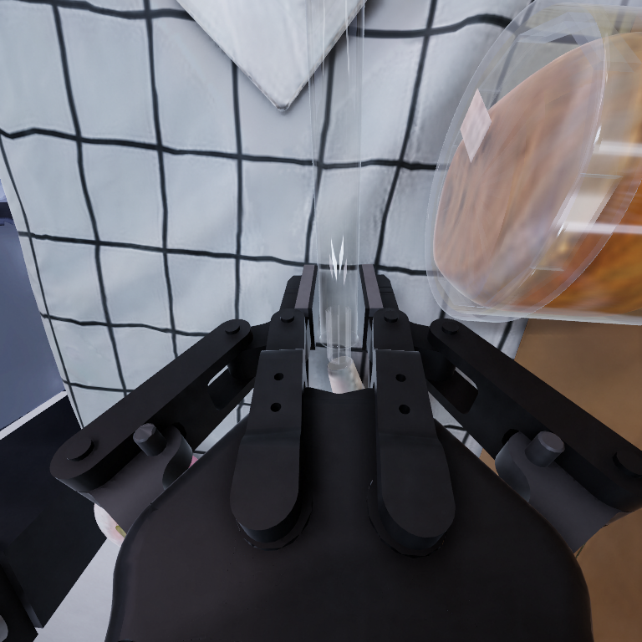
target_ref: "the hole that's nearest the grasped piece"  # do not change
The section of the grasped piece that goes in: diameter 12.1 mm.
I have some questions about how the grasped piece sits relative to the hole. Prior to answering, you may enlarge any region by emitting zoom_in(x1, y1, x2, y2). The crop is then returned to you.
zoom_in(280, 300, 390, 410)
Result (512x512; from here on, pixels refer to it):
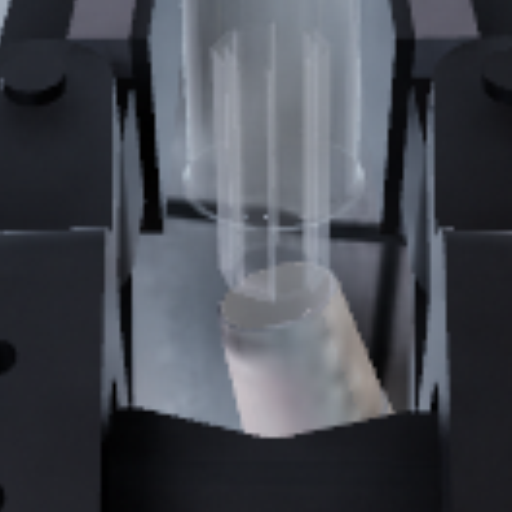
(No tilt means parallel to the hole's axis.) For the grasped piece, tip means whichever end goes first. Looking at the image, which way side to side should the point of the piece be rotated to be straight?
Right
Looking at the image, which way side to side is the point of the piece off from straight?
Left
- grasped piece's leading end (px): [274, 269]
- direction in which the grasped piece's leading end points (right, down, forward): [0.04, 0.88, 0.46]
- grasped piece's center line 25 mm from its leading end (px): [271, 81]
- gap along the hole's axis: 2.3 mm
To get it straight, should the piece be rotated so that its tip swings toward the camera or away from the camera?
Toward the camera
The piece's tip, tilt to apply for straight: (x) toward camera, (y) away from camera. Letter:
x
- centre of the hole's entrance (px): [275, 294]
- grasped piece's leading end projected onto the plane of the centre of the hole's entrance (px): [279, 286]
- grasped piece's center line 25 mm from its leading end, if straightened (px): [214, 80]
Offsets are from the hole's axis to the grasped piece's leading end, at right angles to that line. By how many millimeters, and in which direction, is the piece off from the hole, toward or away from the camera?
1.7 mm away from the camera
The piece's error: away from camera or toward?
Away from the camera.
